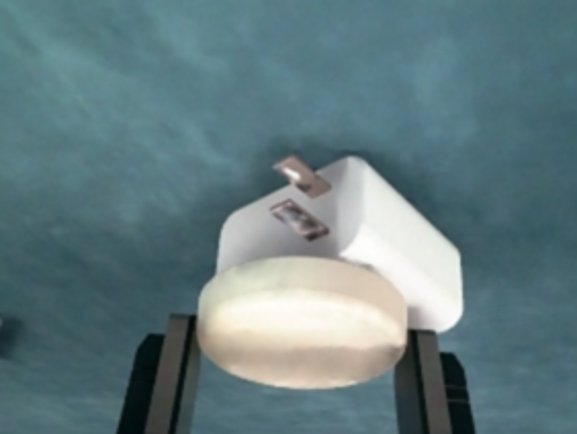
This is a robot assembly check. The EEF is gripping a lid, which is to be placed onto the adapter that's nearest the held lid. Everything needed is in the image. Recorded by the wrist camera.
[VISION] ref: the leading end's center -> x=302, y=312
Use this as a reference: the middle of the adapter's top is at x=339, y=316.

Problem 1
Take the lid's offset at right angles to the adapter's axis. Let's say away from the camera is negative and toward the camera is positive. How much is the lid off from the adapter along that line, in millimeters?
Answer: +6.1 mm

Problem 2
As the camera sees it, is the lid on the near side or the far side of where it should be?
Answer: the near side

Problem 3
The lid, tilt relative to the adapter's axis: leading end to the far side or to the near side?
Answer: far side

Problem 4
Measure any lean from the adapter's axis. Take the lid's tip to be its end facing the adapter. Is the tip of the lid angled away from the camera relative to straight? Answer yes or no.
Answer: yes
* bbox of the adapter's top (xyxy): [217, 251, 456, 360]
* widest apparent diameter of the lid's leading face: 208 px
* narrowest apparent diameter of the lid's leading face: 99 px
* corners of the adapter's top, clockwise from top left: x=217, y=301, x=351, y=251, x=456, y=329, x=331, y=360
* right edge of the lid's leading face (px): x=406, y=315
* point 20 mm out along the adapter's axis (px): x=337, y=384
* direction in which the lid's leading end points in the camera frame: [0.05, -0.90, 0.42]
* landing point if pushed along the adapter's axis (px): x=302, y=305
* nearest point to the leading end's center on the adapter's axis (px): x=339, y=323
